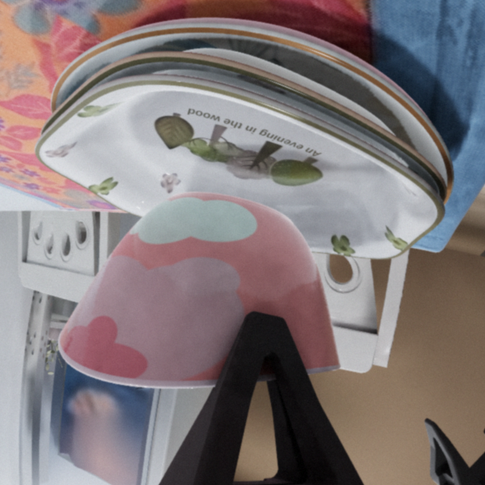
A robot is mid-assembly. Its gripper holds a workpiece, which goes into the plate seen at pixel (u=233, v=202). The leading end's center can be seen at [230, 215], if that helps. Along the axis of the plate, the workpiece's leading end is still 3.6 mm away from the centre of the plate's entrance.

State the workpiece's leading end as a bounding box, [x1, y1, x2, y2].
[166, 191, 295, 234]
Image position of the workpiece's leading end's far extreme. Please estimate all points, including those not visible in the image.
[227, 228]
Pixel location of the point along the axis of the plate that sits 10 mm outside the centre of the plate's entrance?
[228, 221]
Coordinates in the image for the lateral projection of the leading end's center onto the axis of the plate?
[231, 209]
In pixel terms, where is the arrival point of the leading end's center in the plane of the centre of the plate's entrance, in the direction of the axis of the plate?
[232, 208]
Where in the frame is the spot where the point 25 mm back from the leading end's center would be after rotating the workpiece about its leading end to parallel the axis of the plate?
[220, 260]
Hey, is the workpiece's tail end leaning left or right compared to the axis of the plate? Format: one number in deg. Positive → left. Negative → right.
-1
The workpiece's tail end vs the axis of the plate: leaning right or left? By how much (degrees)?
1 degree right
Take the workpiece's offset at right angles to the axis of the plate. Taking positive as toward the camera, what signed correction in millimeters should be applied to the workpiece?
+11.3 mm
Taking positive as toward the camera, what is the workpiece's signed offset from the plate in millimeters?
-11.3 mm
